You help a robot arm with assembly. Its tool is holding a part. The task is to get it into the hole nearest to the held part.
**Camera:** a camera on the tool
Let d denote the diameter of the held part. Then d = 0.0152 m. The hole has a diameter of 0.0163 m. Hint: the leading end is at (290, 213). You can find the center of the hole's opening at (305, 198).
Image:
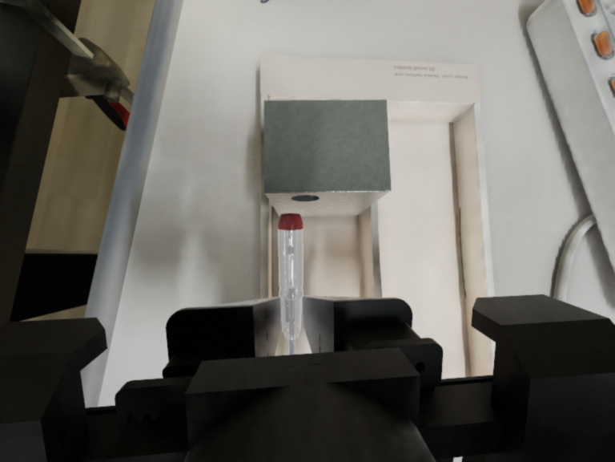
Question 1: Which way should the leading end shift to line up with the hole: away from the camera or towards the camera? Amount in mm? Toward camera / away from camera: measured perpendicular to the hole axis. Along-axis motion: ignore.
Unclear from this view: probably between 9.0 mm towards and 2.0 mm away. I'd look again from closer, or from another side.
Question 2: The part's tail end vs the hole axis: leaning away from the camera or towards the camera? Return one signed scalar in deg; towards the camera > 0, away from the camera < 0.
-13
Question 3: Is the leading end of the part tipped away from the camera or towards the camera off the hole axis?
Towards
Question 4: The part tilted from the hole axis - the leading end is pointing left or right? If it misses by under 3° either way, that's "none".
none
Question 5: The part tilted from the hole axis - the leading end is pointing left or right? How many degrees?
0°
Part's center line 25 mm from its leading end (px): (290, 255)
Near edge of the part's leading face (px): (290, 214)
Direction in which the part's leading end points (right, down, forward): [0.00, -0.99, -0.14]
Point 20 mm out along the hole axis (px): (305, 233)
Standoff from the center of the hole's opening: 8.0 mm
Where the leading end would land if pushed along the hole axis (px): (290, 200)
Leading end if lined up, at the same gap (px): (305, 212)
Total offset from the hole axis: 10.2 mm
